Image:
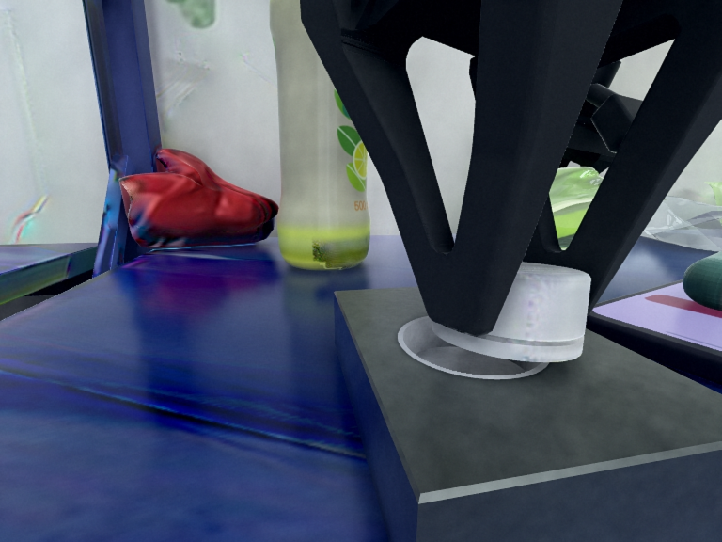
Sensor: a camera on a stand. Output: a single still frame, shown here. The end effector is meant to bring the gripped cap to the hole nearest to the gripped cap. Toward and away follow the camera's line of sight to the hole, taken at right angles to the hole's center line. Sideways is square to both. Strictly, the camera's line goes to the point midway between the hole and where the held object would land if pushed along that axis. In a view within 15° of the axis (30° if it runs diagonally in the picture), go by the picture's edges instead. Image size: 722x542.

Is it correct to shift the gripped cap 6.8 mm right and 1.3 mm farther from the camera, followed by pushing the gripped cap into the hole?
No. That move goes the wrong way. Tilt the gripped cap's tail end 7° closer to the camera, pivoting on its lower end. Shift the gripped cap 6.8 mm left and 1.3 mm farther from the camera. Then slide it straight in.
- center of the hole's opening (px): x=469, y=340
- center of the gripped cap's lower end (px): x=501, y=335
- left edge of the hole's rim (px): x=404, y=330
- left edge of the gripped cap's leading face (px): x=432, y=324
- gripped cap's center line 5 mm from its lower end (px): x=503, y=313
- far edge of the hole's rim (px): x=474, y=317
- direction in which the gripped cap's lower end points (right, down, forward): [-0.05, 0.99, 0.13]
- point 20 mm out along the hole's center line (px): x=476, y=257
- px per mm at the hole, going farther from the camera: 1.7
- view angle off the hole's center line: 66°
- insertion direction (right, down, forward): [0.00, 0.97, 0.24]
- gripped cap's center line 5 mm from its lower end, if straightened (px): x=503, y=314
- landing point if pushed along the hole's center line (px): x=500, y=347
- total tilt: 7°
